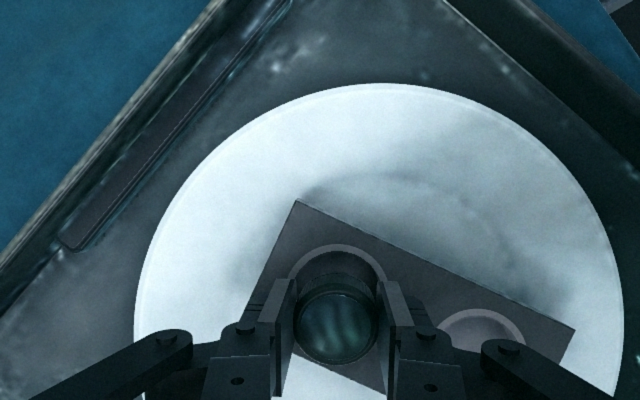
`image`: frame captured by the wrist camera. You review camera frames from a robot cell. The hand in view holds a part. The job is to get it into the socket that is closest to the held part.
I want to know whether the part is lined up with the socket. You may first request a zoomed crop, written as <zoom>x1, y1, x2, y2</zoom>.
<zoom>240, 180, 460, 400</zoom>
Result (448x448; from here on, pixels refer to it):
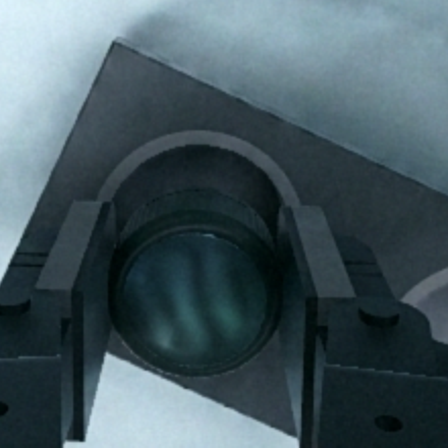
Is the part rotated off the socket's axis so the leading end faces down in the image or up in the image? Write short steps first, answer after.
Leading end at (195, 261)
10 mm back along its center line: (195, 285)
If it were straight, that would be at (199, 277)
The difference has a component of 8.7 px down in the image
At about 5.92 px/mm, that's 8.7 / 5.92 = 1.5 mm
Its tail end leans asin(1.5 / 10) = 9° that way, so its leading end points up in the image
Answer: Up
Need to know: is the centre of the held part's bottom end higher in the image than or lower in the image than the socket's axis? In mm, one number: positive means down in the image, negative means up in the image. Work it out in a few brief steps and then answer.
Leading end at (195, 261), socket at (197, 238)
Gap along the axis ≈ 3.5 mm
Pushed straight in, it lands at (194, 255)
Its miss has a component of 17.2 px down in the image
Scale that way ≈ 5.44 px/mm
Offset = 17.2 / 5.44 = 3.2 mm
Answer: 3.2
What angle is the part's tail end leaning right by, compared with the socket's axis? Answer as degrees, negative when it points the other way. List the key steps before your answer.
Leading end at (195, 261)
10 mm back along its center line: (195, 285)
If it were straight, that would be at (199, 277)
The difference has a component of 4.4 px left
At about 5.95 px/mm, that's 4.4 / 5.95 = 0.7 mm
Its tail end leans asin(0.7 / 10) = 4° that way, so its leading end points right
Answer: -4
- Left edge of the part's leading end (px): (116, 259)
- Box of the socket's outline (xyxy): [104, 145, 290, 331]
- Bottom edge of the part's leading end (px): (195, 335)
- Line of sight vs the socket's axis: 14 degrees
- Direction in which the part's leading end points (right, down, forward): [0.05, -0.17, 0.98]
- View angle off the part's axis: 24 degrees
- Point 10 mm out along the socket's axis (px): (201, 252)
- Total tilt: 9 degrees
